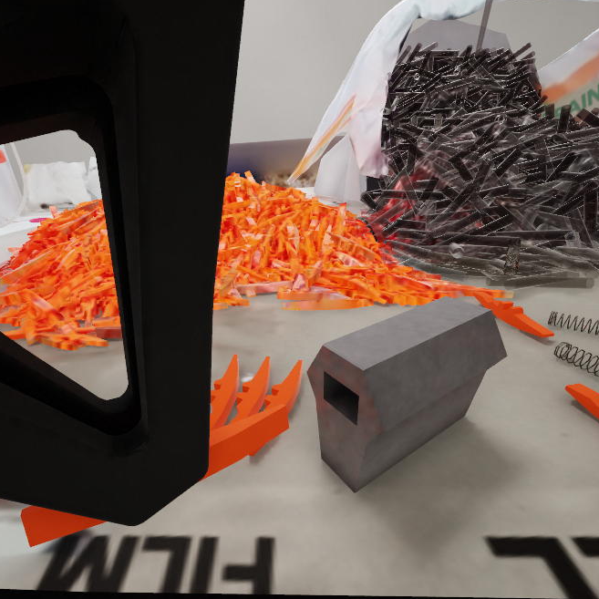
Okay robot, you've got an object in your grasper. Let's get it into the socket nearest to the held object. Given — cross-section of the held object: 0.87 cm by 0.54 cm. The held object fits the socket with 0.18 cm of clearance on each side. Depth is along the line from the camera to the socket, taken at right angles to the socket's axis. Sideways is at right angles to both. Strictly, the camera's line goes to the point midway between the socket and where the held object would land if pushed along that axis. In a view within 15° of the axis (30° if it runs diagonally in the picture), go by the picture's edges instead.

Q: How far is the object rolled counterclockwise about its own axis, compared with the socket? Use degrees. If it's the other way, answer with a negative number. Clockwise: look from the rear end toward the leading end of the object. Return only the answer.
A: 16.9
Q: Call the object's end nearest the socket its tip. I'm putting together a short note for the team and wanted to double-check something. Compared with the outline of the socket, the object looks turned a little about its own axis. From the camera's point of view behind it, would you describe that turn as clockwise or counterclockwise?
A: Counterclockwise
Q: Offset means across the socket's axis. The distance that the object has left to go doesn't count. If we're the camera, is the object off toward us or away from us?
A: toward us
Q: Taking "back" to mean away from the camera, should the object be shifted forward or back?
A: back
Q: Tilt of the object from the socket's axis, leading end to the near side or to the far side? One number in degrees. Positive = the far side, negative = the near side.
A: 3.0
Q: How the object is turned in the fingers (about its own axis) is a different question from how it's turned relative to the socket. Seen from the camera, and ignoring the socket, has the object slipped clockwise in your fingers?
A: No
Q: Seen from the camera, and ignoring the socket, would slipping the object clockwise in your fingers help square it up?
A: Yes
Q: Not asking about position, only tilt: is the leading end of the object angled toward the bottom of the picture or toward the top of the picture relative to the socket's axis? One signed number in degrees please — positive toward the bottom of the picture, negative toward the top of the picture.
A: 2.6
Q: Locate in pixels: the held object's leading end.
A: (286, 416)
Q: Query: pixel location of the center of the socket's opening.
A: (339, 397)
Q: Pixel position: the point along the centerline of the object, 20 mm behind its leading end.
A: (201, 452)
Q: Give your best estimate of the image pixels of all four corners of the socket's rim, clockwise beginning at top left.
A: (323, 370), (359, 396), (356, 426), (323, 398)
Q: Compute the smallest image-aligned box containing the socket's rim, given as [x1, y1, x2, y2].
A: [323, 370, 359, 426]
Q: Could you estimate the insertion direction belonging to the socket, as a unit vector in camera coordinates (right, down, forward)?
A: [0.85, -0.27, 0.45]
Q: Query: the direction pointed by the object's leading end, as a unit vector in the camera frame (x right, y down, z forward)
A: [0.85, -0.21, 0.48]
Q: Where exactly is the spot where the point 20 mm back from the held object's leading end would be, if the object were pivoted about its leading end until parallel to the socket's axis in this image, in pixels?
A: (201, 457)
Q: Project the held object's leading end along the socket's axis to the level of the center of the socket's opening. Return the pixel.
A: (339, 390)
